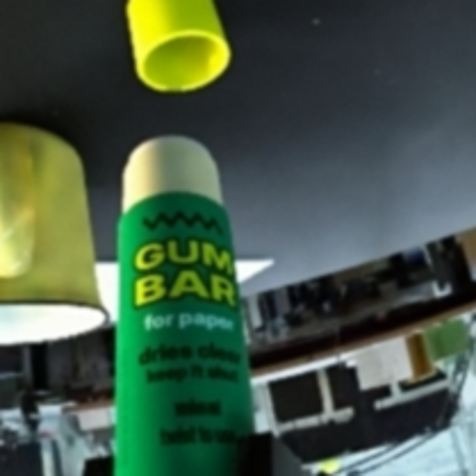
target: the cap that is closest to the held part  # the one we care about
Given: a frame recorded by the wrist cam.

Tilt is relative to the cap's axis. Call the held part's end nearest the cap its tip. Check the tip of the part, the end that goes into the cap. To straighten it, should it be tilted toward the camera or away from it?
Toward the camera
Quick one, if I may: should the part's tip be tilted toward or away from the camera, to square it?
Toward
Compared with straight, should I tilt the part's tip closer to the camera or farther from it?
Closer to the camera.
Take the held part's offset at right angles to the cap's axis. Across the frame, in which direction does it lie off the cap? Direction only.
left
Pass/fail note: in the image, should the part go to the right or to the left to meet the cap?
To the right
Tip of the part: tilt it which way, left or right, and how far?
4° to the left
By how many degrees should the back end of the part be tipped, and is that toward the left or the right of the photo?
4°, toward the right.
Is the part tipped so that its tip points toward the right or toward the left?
Its tip points toward the right.
